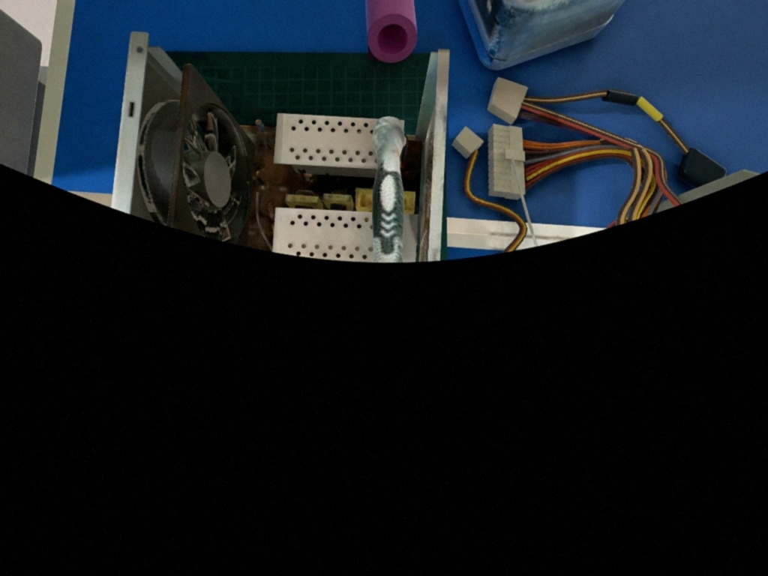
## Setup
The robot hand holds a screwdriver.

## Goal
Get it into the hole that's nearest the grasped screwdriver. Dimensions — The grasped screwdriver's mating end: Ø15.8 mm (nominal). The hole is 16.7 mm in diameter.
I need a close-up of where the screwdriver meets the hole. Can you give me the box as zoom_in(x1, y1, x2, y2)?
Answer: zoom_in(280, 0, 590, 310)
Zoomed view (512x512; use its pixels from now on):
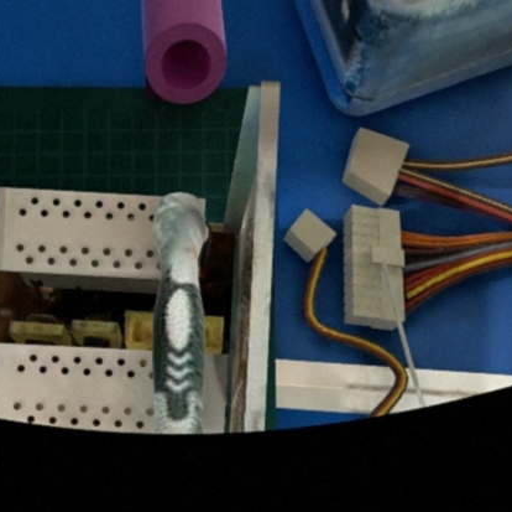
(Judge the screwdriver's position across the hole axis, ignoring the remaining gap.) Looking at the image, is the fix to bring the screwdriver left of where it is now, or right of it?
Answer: The fix is to bring it right.
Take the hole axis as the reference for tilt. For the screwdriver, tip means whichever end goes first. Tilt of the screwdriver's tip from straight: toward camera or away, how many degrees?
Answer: Toward, 3°
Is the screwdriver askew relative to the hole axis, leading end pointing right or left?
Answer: right
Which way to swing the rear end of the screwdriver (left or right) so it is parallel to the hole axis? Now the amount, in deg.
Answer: 4° right
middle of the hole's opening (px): [185, 66]
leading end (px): [179, 208]
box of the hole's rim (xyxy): [160, 39, 211, 90]
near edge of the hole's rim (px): [184, 39]
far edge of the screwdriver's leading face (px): [181, 225]
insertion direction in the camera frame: [-0.05, -0.96, 0.28]
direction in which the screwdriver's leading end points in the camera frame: [0.01, -0.98, 0.22]
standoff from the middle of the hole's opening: 0.0573 m
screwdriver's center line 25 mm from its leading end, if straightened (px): [184, 279]
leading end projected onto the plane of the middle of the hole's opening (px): [169, 66]
